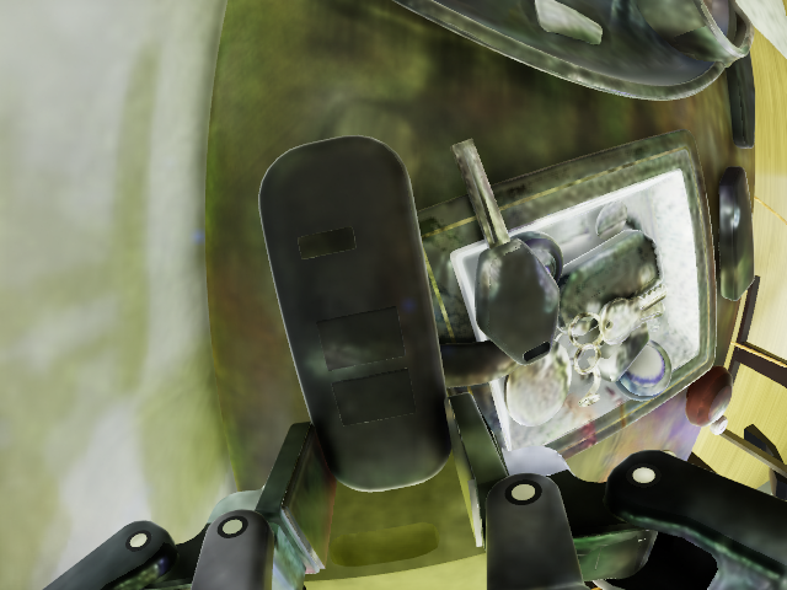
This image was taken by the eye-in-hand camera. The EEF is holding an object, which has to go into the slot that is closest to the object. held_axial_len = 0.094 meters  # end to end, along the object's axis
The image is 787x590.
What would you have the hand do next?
Swing the object's rear end 4.4 degrees toward the camera, pivoting on its leading end. Shift the object 10 mm left. Then slide it straight in.
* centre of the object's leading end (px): [396, 481]
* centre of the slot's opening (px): [383, 545]
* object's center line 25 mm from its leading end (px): [379, 410]
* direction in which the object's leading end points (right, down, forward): [0.19, 0.97, 0.18]
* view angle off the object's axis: 51.2 degrees
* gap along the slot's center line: 29 mm
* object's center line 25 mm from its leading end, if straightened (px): [379, 413]
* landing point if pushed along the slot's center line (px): [411, 538]
